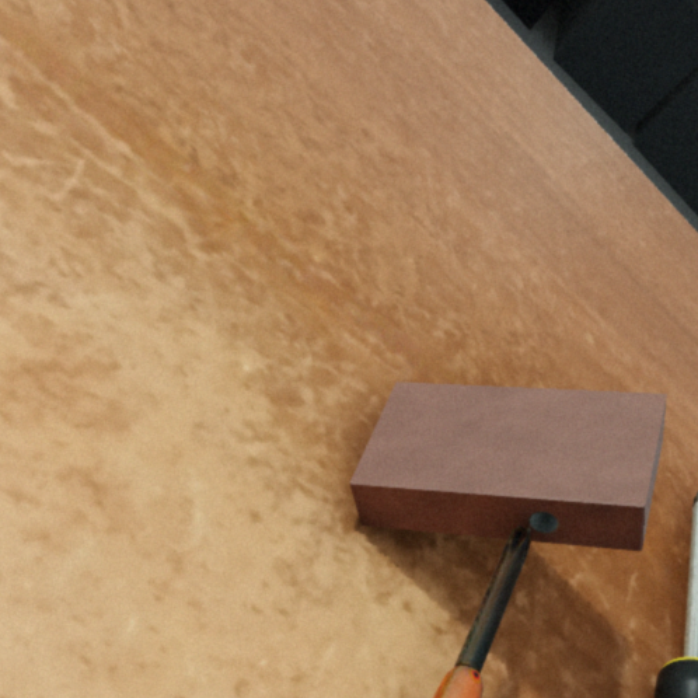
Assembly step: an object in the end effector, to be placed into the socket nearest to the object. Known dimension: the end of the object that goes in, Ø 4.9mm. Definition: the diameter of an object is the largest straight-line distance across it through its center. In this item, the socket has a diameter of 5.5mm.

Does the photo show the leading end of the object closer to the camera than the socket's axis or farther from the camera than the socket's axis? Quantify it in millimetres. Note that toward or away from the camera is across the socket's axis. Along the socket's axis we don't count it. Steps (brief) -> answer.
Leading end at (524, 530), socket at (543, 522)
Gap along the axis ≈ 1.0 mm
Pushed straight in, it lands at (525, 526)
Its miss has a component of 8.7 px farther from the camera
Scale that way ≈ 3.56 px/mm
Offset = 8.7 / 3.56 = 2.4 mm
So: farther, 2.4 mm
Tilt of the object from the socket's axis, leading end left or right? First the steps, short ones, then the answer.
Leading end at (524, 530)
30 mm back along its center line: (477, 642)
If it were straight, that would be at (490, 646)
The difference has a component of 14.0 px left
At about 5.5 px/mm, that's 14.0 / 5.5 = 2.5 mm
Its rear end leans asin(2.5 / 30) = 5° that way, so its leading end points right
So: right
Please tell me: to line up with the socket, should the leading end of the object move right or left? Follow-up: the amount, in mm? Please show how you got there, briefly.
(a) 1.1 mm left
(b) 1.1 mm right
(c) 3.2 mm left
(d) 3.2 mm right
Leading end at (524, 530), socket at (543, 522)
Gap along the axis ≈ 1.0 mm
Pushed straight in, it lands at (525, 526)
Its miss has a component of 16.2 px left
Scale that way ≈ 5.03 px/mm
Offset = 16.2 / 5.03 = 3.2 mm
So: d
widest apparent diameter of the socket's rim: 28 px
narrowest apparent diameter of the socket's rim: 19 px
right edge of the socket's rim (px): (557, 526)
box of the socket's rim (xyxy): [530, 512, 557, 532]
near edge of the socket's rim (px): (546, 513)
